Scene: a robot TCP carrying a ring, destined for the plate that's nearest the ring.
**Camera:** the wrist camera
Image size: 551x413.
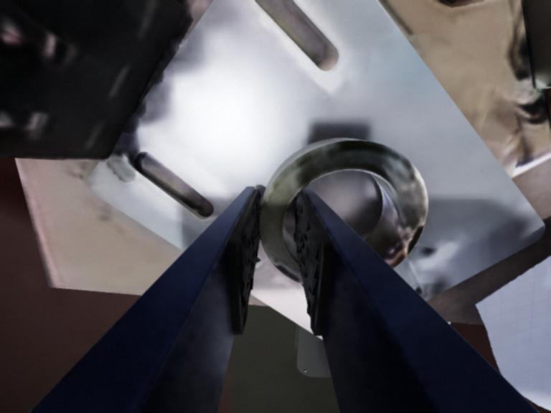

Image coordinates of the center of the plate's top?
(319, 203)
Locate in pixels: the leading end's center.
(332, 212)
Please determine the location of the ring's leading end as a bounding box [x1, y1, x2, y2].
[261, 138, 405, 268]
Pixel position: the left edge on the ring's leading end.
(261, 212)
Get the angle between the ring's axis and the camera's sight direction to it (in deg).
30
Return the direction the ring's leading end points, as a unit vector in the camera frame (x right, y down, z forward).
[0.00, -0.39, 0.92]
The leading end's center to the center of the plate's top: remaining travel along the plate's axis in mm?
10 mm
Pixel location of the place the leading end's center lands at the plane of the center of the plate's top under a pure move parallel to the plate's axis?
(326, 206)
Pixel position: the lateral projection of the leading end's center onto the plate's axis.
(324, 209)
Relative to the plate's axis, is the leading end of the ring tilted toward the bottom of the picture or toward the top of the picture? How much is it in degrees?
6° up
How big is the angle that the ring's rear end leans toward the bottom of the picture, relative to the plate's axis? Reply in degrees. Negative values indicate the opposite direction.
+6
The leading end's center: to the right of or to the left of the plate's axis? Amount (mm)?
4 mm right
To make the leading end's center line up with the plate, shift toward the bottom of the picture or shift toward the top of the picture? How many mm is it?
2 mm up
